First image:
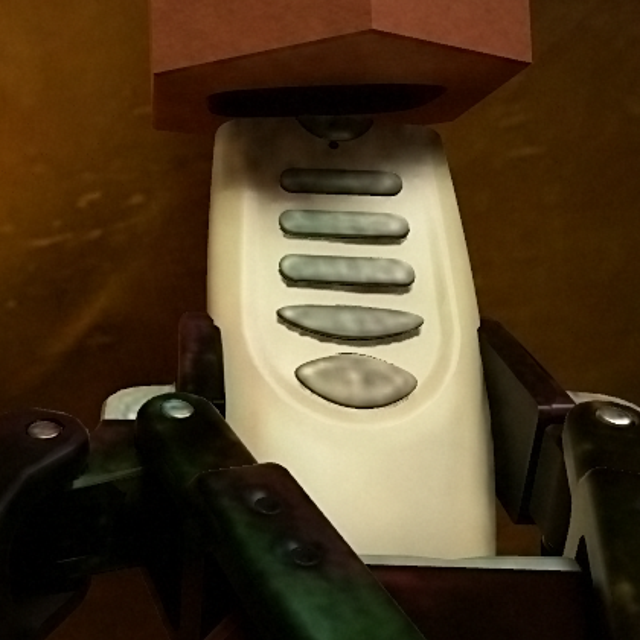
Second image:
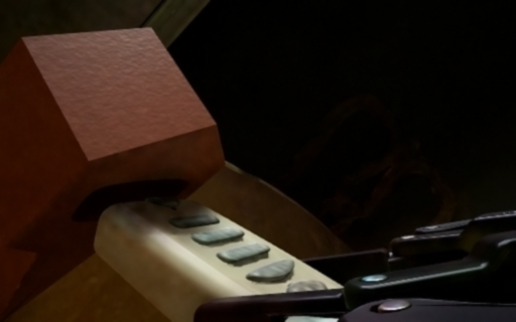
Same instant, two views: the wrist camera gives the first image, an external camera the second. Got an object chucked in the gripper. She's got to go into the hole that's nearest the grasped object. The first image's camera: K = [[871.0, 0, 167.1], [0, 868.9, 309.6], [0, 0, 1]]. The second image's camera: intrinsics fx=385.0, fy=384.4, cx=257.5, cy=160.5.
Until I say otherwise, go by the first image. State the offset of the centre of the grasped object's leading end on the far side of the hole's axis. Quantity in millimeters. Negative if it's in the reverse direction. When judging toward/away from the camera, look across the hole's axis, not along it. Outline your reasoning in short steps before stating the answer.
The first image: leading end at [323, 147], hole at [322, 101]
The second image: leading end at [148, 222], hole at [136, 199]
Let g be the gap along the axis, d the offset away from the first image's camera, and s the offset to the right in the first image
s ≈ -0.1 mm
In the first image it looks 9.7 mm out along the axis: 0.97 g + 0.26 d = 9.7
In the second image it looks -0.6 mm across the axis (right is positive): -0.65 d + 0.76 s = -0.6
Solving: g = 9.8 mm, d = 0.8 mm
Answer: 0.8

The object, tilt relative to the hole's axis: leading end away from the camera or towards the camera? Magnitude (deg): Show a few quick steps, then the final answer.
If it were straight, the object would be seen about 78° from end-on
It's seen about 49° from end-on
Its back end leans 78 - 49 = 29° towards the camera, so its leading end points away from the camera
Answer: Away, 29°
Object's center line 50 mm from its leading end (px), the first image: [338, 346]
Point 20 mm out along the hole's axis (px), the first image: [325, 192]
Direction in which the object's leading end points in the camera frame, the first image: [0.03, -0.86, 0.51]
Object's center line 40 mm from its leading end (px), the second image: [232, 282]
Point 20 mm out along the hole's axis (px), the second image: [162, 245]
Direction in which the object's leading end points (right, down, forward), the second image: [-0.80, -0.40, 0.45]
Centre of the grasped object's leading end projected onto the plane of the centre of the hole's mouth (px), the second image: [135, 200]
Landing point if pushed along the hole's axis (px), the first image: [321, 102]

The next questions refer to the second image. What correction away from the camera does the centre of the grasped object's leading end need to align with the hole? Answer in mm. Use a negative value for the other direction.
-0.6

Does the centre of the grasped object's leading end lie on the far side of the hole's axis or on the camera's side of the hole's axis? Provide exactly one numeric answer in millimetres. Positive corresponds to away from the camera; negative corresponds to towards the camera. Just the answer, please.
0.6
